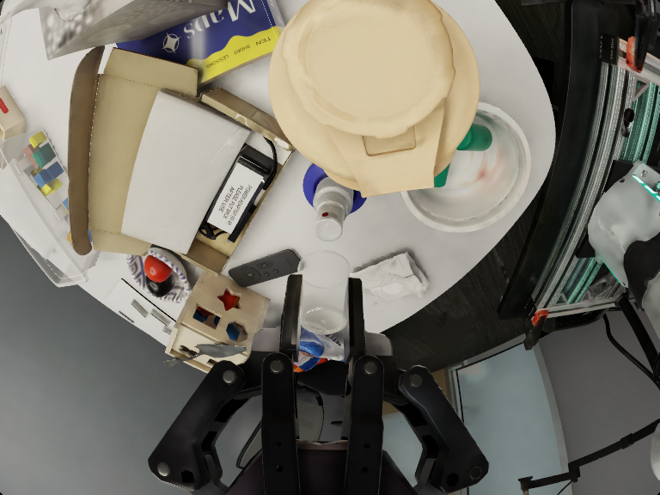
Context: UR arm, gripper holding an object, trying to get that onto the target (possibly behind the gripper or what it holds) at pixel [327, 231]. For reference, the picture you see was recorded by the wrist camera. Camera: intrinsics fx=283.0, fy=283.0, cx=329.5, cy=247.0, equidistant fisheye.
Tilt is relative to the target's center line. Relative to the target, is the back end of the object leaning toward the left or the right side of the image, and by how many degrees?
Toward the right side, 6 degrees

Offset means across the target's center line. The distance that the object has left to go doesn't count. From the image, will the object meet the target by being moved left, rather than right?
Yes

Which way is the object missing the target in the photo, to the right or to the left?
It's missing it to the right.

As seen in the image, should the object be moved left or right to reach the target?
Left
